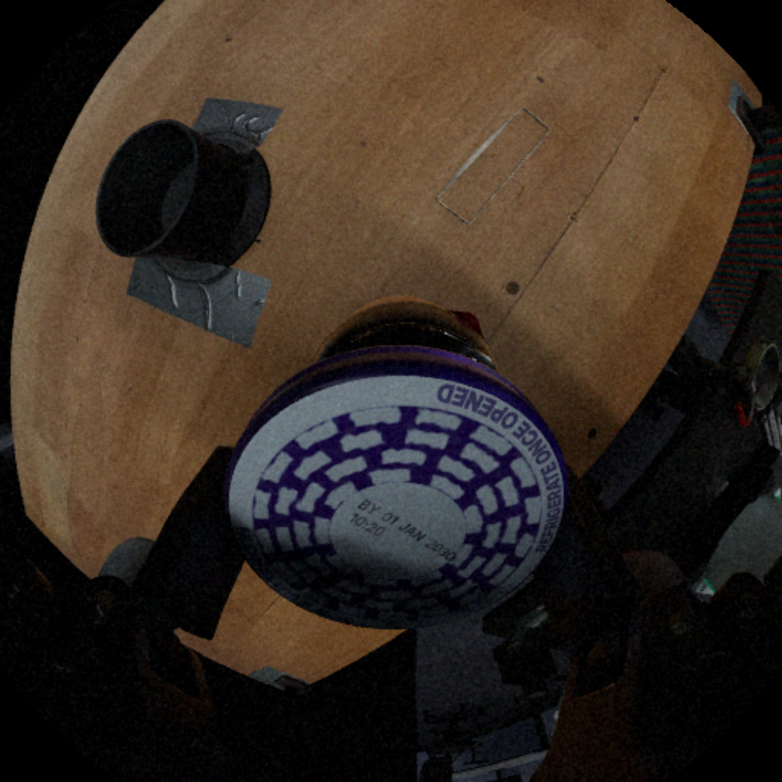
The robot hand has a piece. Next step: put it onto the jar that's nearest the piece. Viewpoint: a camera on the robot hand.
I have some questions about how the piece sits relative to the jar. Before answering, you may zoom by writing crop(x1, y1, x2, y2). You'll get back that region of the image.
crop(100, 280, 530, 710)
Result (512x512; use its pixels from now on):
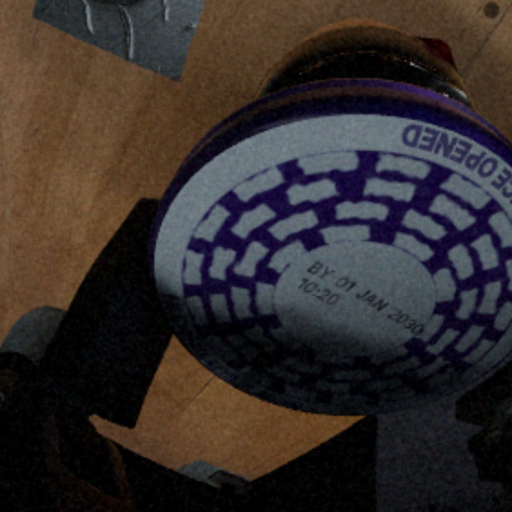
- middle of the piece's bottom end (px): [353, 276]
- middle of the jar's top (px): [368, 197]
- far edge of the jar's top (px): [371, 300]
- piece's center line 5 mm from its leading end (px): [354, 296]
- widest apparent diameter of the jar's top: 264 px
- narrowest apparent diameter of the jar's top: 237 px
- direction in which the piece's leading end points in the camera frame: [-0.01, -0.33, 0.94]
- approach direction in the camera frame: [0.01, -0.31, 0.95]
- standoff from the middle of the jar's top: 23.9 mm
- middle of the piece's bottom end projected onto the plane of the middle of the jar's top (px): [353, 208]
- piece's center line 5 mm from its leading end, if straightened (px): [354, 295]
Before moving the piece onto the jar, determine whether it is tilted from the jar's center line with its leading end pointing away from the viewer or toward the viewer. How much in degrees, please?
1° toward
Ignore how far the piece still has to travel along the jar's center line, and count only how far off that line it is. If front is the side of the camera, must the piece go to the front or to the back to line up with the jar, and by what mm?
To the front, 2.5 mm.
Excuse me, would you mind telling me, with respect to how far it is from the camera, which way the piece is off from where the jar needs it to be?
Too far from the camera
